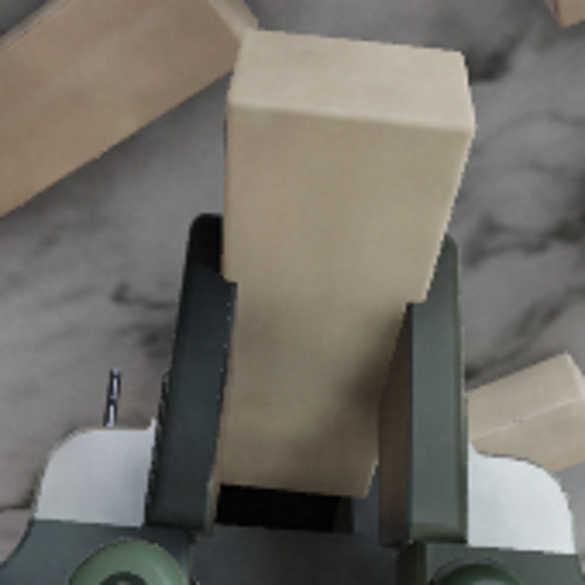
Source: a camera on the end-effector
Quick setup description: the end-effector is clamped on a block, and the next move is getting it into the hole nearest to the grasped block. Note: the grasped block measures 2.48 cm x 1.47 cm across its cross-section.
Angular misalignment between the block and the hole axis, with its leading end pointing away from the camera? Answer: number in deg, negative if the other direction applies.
+5.8
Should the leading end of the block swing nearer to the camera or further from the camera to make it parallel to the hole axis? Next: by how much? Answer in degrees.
nearer, 5.8°
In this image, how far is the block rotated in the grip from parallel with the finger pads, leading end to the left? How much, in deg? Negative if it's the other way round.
-0.5
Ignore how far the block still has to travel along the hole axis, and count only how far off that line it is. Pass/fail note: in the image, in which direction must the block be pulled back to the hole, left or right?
Left
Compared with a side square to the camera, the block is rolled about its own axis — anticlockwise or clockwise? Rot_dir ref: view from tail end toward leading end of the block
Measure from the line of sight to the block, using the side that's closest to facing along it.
anticlockwise
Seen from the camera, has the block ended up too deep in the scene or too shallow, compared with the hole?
Too deep
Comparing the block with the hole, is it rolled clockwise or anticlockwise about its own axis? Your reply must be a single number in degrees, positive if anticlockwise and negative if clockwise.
-2.4
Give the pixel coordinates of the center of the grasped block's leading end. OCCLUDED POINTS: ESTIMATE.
(295, 452)
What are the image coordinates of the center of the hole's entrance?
(278, 487)
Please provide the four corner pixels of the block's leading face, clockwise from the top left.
(228, 408), (367, 422), (366, 500), (216, 485)
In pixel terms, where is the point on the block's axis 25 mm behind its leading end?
(308, 364)
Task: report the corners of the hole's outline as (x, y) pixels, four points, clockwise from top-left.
(209, 443), (350, 454), (354, 534), (199, 523)
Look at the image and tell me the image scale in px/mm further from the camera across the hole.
5.1
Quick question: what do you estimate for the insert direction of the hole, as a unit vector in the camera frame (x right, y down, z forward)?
[-0.11, 0.80, 0.60]
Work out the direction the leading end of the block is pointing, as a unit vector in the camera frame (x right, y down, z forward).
[-0.08, 0.74, 0.67]
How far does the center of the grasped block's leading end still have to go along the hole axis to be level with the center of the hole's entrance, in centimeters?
0.66 cm
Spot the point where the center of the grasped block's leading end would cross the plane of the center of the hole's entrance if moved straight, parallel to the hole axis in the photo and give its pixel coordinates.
(291, 475)
